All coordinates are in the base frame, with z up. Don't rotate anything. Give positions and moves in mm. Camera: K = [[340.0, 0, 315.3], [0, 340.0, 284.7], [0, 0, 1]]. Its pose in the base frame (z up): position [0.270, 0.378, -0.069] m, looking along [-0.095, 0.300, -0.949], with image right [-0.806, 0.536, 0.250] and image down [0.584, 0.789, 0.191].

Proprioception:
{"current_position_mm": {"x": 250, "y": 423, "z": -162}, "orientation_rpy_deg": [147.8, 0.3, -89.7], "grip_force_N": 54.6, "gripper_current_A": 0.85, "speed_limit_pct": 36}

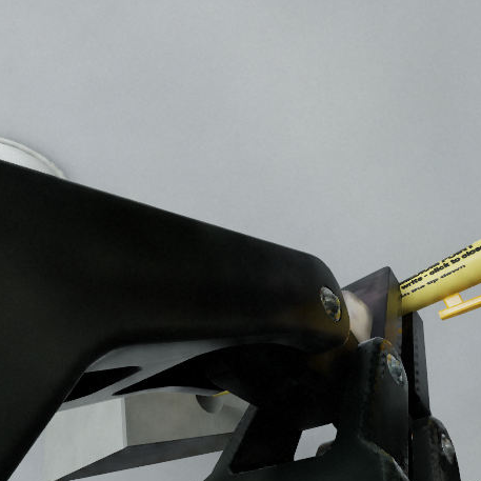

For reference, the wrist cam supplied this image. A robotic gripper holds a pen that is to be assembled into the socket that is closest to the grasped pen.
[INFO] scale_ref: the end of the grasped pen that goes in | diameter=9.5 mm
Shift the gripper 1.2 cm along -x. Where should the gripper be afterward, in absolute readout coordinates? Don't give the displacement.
{"x": 238, "y": 423, "z": -162}
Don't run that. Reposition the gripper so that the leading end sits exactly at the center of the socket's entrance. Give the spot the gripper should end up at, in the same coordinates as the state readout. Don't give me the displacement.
{"x": 253, "y": 425, "z": -167}
